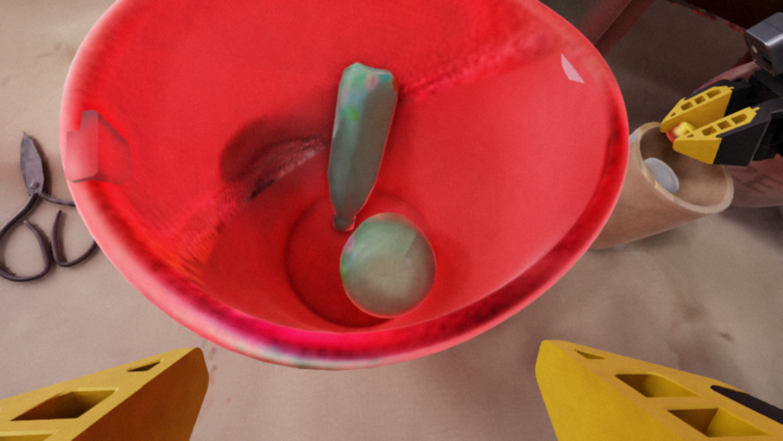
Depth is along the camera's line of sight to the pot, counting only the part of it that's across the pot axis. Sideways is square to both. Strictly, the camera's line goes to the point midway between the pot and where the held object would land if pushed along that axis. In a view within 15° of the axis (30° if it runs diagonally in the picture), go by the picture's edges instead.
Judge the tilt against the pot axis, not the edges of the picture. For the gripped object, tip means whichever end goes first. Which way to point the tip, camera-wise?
Away from the camera.
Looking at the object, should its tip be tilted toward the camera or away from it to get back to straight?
away
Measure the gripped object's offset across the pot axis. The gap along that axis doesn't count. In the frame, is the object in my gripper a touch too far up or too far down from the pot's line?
up
